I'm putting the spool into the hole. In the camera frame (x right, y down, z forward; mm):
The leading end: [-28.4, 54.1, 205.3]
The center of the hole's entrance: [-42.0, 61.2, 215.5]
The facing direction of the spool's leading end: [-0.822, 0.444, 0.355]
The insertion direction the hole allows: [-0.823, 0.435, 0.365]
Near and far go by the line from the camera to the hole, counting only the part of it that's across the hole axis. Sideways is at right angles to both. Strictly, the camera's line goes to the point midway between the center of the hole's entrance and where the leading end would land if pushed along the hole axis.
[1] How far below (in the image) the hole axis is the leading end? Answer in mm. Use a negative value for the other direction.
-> 1

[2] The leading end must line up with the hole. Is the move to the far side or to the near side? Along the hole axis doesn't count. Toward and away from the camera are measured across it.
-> far side

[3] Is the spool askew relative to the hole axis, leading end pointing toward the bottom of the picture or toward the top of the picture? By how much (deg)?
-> 1° down
